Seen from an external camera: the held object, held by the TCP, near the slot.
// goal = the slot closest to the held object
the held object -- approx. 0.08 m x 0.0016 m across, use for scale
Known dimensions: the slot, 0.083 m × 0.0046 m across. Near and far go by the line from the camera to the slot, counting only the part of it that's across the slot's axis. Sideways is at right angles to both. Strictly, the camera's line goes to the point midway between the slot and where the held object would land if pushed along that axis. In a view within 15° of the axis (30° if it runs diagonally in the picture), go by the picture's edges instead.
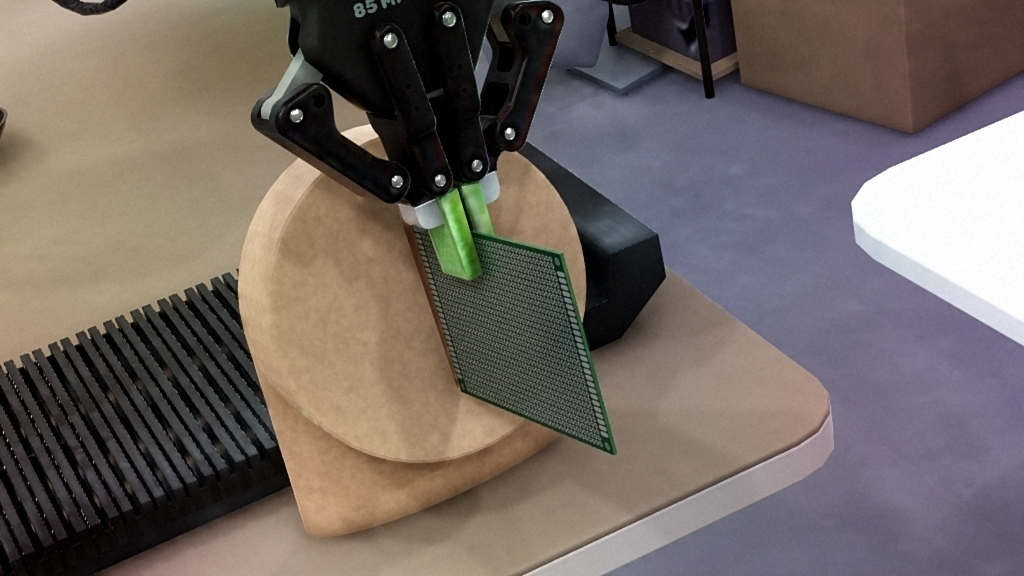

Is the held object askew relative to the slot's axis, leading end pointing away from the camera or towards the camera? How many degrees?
Towards, 7 deg

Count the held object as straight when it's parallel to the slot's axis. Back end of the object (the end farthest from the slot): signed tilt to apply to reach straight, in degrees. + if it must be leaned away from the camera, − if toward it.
-7°

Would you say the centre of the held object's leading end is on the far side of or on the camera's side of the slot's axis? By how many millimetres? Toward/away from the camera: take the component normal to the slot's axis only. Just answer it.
Far side, 1 mm

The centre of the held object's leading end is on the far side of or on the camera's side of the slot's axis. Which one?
Far side

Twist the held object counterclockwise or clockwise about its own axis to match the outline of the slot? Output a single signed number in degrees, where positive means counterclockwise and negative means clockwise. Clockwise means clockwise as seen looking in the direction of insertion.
1
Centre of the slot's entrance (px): (432, 296)
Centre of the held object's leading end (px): (437, 304)
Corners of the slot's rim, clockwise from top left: (396, 206), (406, 202), (467, 384), (457, 388)
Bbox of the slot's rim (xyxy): [396, 202, 467, 388]
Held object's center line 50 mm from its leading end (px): (495, 324)
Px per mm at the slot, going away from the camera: 2.2
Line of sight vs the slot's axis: 21 deg
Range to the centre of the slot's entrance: 76.2 cm
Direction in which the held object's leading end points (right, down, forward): [-0.49, -0.15, 0.86]
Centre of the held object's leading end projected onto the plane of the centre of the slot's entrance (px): (432, 303)
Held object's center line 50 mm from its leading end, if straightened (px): (480, 321)
